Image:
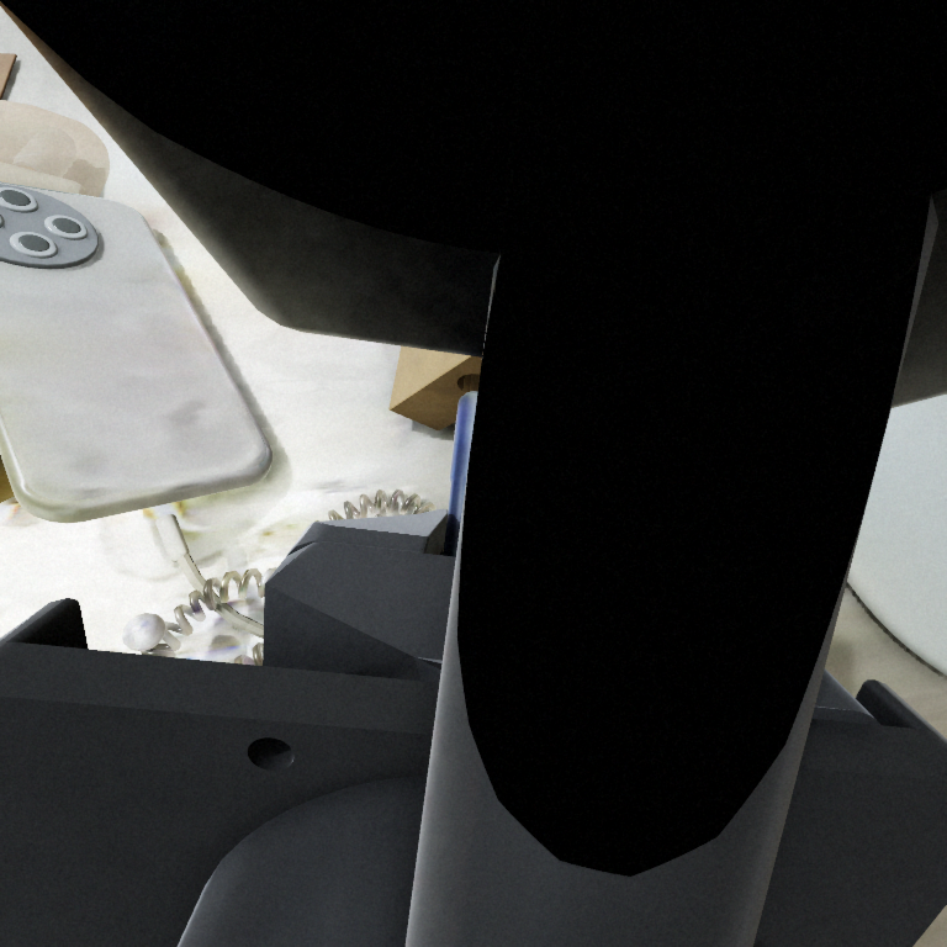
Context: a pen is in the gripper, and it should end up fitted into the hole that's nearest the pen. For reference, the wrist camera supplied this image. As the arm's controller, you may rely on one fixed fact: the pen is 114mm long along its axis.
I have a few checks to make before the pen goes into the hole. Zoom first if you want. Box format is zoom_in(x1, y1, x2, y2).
zoom_in(430, 330, 560, 460)
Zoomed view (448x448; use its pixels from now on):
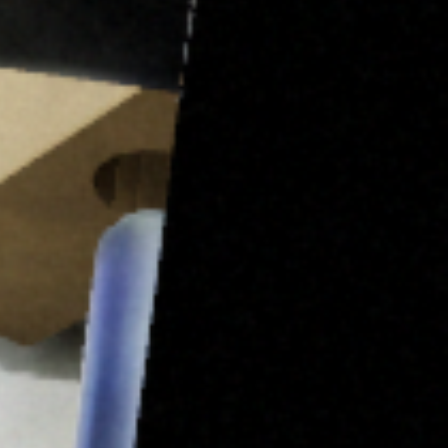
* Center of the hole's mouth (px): (164, 191)
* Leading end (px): (159, 237)
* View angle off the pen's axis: 53.8°
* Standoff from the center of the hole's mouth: 3.2 mm
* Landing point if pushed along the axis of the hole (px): (162, 211)

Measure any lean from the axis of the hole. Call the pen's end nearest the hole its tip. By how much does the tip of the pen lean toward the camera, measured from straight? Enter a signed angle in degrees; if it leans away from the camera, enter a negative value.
-6.8°

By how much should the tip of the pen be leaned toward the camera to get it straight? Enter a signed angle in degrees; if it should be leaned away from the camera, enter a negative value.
6.8°

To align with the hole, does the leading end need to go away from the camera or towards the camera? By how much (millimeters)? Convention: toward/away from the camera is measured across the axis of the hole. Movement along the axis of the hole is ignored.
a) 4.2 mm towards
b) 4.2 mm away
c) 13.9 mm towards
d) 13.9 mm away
a

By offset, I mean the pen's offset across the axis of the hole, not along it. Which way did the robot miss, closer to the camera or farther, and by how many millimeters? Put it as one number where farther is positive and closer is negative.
+4.2 mm

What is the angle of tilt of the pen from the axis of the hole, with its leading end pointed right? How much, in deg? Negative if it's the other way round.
-1.5
